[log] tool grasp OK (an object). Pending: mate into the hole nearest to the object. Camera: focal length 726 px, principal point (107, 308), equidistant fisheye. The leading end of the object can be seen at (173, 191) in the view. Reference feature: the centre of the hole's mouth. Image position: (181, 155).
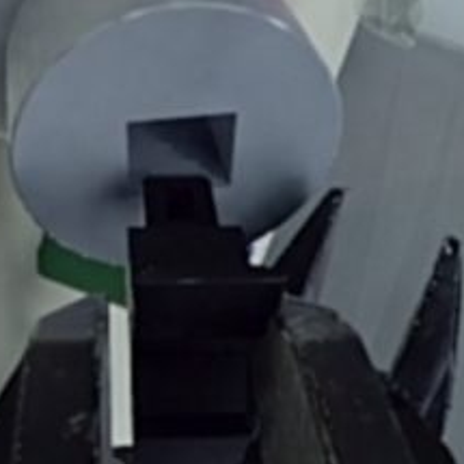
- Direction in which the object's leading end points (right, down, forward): [-0.01, -0.74, 0.67]
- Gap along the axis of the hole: 3.6 mm
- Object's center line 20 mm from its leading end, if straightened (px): (196, 275)
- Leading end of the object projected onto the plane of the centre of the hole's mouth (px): (170, 178)

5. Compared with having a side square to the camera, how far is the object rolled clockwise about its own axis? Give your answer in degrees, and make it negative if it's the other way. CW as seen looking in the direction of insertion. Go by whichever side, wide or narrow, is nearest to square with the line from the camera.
8

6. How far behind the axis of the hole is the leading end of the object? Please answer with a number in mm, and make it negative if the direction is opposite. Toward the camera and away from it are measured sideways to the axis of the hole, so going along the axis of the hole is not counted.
4.6

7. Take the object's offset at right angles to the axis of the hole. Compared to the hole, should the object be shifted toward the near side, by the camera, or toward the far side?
Toward the near side, 4.6 mm.

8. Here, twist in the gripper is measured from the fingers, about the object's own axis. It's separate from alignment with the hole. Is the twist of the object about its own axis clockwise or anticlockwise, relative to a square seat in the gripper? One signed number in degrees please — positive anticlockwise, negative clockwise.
-1

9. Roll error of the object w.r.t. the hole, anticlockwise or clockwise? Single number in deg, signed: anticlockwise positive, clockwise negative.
-2

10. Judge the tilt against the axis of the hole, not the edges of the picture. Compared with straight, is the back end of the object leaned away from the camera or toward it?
Toward the camera

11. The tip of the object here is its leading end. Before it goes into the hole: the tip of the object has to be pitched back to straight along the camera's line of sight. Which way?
Toward the lens
